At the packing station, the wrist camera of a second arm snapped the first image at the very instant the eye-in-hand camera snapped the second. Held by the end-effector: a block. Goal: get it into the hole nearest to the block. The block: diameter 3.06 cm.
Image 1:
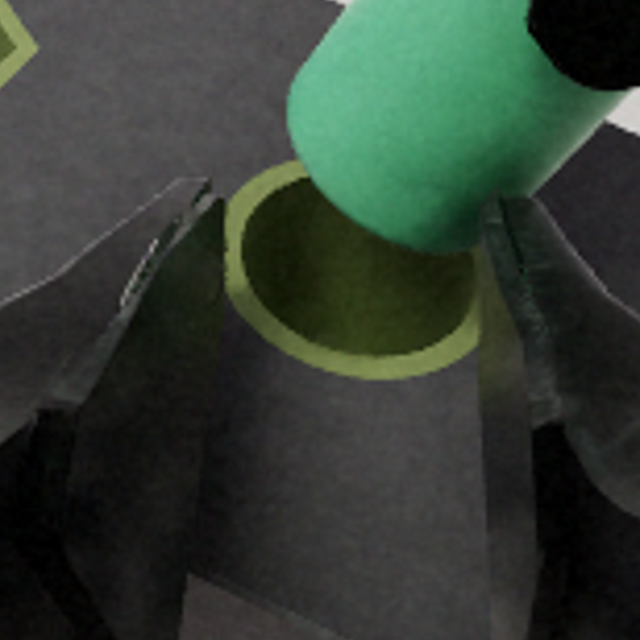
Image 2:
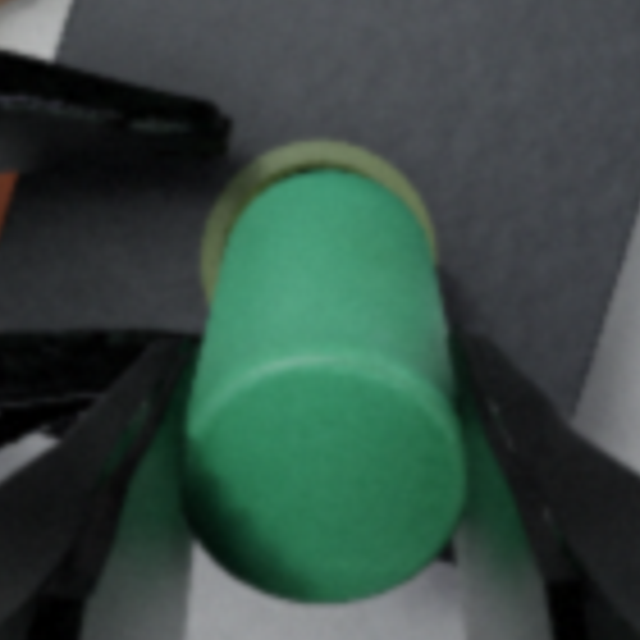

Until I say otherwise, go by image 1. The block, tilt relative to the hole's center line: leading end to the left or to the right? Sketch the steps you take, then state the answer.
Leading end at (394, 155)
20 mm back along its center line: (482, 51)
If it were straight, that would be at (431, 33)
The difference has a component of 53.8 px to the right
At about 8.9 px/mm, that's 53.8 / 8.9 = 6.0 mm
Its tail end leans asin(6.0 / 20) = 17° that way, so its leading end points to the left
=> left
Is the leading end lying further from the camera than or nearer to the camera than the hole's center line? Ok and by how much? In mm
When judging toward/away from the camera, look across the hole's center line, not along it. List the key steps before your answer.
Leading end at (394, 155), hole at (360, 260)
Gap along the axis ≈ 18.8 mm
Pushed straight in, it lands at (363, 252)
Its miss has a component of 8.8 px further from the camera
Scale that way ≈ 5.7 px/mm
Offset = 8.8 / 5.7 = 1.5 mm
=> further, 1.5 mm
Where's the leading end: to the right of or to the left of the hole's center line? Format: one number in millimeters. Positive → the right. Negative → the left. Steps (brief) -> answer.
Leading end at (394, 155), hole at (360, 260)
Gap along the axis ≈ 18.8 mm
Pushed straight in, it lands at (363, 252)
Its miss has a component of 1.0 px to the right
Scale that way ≈ 7.67 px/mm
Offset = 1.0 / 7.67 = 0.1 mm
=> 0.1
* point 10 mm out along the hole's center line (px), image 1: (375, 210)
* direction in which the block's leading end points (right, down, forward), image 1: [-0.51, 0.64, 0.57]
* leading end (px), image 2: (327, 268)
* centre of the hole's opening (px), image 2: (318, 260)
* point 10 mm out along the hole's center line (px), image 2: (317, 263)
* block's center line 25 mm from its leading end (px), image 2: (326, 339)
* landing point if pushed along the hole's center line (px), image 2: (328, 262)
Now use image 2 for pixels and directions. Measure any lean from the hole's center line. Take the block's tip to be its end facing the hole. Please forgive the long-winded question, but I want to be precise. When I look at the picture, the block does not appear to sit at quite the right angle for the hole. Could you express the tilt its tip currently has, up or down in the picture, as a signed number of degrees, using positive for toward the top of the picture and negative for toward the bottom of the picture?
+18°
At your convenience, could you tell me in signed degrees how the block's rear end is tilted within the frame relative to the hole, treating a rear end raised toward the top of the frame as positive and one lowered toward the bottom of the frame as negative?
-18°
